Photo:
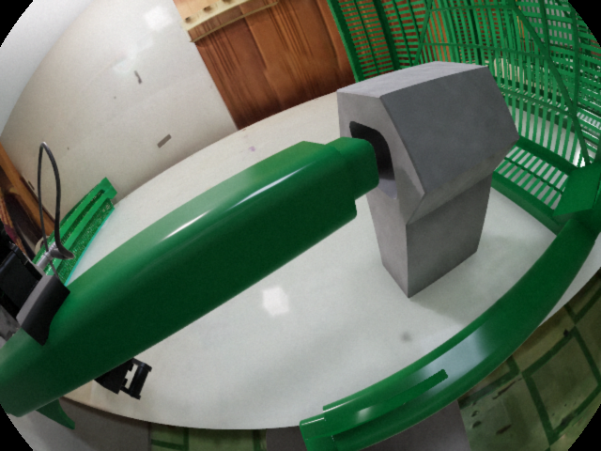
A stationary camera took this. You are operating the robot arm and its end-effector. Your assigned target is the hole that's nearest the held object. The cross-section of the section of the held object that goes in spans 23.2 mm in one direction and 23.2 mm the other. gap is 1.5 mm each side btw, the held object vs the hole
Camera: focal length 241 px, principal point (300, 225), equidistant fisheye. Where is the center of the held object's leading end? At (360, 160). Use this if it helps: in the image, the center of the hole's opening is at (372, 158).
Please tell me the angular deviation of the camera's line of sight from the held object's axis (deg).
54.1
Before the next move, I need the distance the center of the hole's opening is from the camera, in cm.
8.7 cm
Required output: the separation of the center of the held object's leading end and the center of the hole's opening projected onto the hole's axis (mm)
6.7
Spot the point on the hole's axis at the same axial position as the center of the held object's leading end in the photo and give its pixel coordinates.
(356, 166)
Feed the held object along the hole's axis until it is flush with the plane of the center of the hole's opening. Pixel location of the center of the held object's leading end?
(377, 152)
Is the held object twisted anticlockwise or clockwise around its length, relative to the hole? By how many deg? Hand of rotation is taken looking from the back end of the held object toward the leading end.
2.2 degrees anticlockwise
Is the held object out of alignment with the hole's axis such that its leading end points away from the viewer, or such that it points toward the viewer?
away
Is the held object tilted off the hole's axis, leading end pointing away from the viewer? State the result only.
yes
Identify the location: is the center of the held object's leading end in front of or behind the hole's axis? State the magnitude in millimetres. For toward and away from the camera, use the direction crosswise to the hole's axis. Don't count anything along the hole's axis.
5.9 mm in front
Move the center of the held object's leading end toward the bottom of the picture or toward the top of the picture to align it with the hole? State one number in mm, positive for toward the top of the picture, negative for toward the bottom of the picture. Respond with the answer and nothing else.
-1.3
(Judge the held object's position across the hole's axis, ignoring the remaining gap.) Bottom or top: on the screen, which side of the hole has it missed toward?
top
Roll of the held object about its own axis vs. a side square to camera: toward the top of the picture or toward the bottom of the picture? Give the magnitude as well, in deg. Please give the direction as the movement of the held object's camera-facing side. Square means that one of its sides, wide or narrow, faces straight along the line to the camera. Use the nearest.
28.4 degrees down
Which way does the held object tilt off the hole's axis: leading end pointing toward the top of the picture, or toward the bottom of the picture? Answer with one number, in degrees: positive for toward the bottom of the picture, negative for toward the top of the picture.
-2.8
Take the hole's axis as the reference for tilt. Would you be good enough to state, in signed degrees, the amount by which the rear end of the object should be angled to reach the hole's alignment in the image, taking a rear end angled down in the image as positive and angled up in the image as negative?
-2.8°
